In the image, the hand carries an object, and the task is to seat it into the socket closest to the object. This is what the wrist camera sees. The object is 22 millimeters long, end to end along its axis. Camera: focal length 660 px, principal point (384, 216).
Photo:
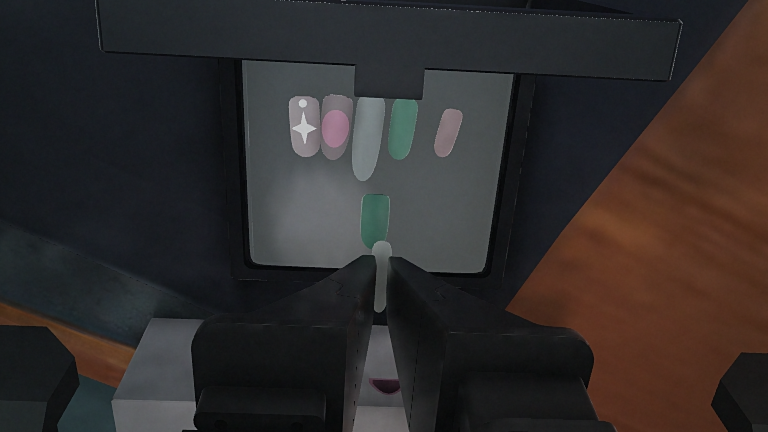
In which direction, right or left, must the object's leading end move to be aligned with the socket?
right

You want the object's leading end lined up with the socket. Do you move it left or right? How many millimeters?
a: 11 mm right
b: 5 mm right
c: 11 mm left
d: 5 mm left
b

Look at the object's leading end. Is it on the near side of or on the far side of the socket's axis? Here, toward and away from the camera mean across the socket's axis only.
near side

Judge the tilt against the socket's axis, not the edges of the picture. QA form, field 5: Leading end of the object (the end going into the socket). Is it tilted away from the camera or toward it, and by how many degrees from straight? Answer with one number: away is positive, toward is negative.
-16°

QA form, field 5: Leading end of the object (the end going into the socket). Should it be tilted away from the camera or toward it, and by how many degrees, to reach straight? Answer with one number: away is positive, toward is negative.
16°
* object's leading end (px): (378, 311)
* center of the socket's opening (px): (388, 386)
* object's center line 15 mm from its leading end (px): (381, 263)
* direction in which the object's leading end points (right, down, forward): [-0.05, 0.98, 0.20]
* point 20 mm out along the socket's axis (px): (392, 338)
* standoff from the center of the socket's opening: 33 mm
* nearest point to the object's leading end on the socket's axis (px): (394, 303)
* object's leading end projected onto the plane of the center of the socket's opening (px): (373, 396)
